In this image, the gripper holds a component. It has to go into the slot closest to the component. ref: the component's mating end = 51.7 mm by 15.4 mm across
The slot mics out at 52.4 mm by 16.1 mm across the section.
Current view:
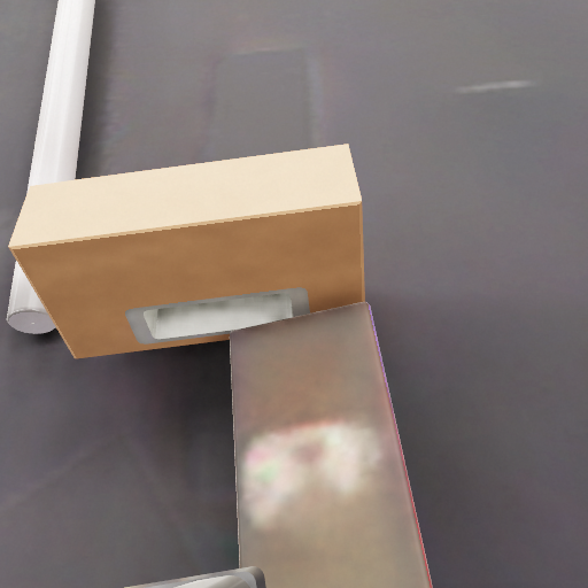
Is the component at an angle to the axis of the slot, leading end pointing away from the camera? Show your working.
If it were straight, the component would be seen about 50° from end-on
It's seen about 55° from end-on
Its rear end leans 55 - 50 = 5° away from the camera, so its leading end points toward the camera
Answer: No
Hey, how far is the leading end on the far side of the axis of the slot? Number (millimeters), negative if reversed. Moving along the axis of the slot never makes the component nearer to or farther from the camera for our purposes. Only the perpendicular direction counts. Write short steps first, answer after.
Leading end at [301, 325], slot at [219, 316]
Gap along the axis ≈ 2.1 mm
Pushed straight in, it lands at [301, 321]
Its miss has a component of 8.8 px away from the camera
Scale that way ≈ 1.82 px/mm
Offset = 8.8 / 1.82 = 4.8 mm
Answer: 4.8
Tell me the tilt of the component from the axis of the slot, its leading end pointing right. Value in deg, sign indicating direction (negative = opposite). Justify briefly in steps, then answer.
Leading end at [301, 325]
50 mm back along its center line: [318, 453]
If it were straight, that would be at [315, 447]
The difference has a component of 3.4 px right
At about 3.19 px/mm, that's 3.4 / 3.19 = 1.1 mm
Its rear end leans asin(1.1 / 50) = 1° that way, so its leading end points left
Answer: -1
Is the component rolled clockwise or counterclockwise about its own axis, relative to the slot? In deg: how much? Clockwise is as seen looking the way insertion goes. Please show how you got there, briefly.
Across its leading end, its midline runs from [234, 339] to [370, 310]
Matched to the slot, that would run from [232, 334] to [371, 316]
So it's rolled about 7° counterclockwise
Answer: Counterclockwise, 7 deg
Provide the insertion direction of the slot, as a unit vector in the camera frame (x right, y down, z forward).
[-0.08, -0.72, 0.69]
